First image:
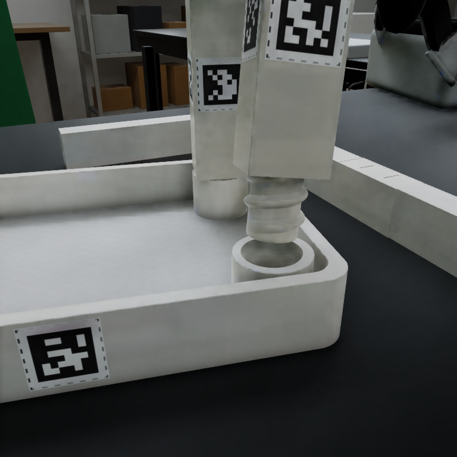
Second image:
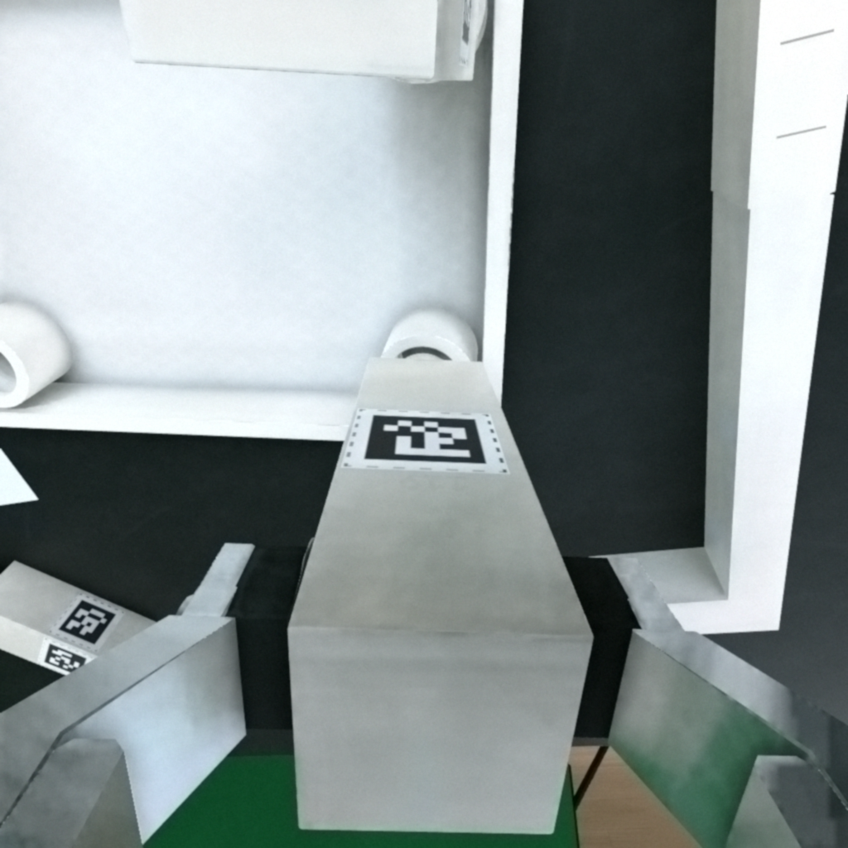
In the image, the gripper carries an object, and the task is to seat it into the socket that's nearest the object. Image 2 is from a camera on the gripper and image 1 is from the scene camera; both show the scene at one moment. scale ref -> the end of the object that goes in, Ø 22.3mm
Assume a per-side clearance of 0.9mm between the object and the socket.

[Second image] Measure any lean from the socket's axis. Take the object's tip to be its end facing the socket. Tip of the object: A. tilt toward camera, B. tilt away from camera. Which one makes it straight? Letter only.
A

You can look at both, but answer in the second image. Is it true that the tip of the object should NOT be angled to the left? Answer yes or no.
yes

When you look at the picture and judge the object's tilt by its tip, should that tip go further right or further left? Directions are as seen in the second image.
The tip should go further right.

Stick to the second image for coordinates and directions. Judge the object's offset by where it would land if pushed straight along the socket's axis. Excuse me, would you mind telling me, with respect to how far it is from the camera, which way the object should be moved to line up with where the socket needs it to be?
Farther from the camera

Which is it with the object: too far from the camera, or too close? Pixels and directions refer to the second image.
Too close to the camera, 2 mm.

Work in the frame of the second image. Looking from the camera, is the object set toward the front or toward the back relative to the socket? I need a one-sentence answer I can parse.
It is set toward the front.
